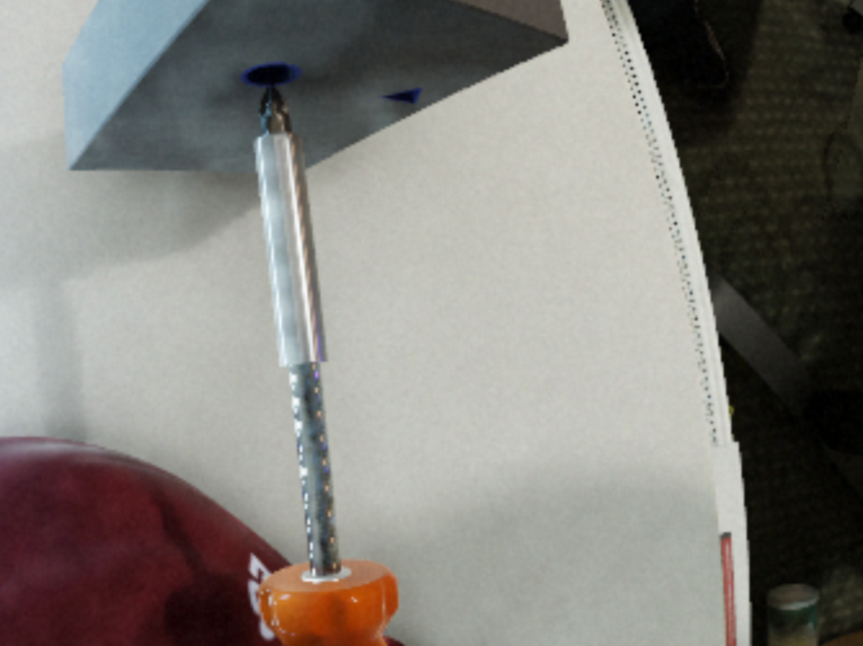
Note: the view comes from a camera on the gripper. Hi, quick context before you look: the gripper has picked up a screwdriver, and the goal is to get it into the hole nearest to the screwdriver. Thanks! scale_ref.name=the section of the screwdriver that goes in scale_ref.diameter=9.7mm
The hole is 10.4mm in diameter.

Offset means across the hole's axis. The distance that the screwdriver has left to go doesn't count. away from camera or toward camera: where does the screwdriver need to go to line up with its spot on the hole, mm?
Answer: toward camera, 2.5 mm
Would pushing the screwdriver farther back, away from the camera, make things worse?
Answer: Yes
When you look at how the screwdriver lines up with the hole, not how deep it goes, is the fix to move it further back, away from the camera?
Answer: No
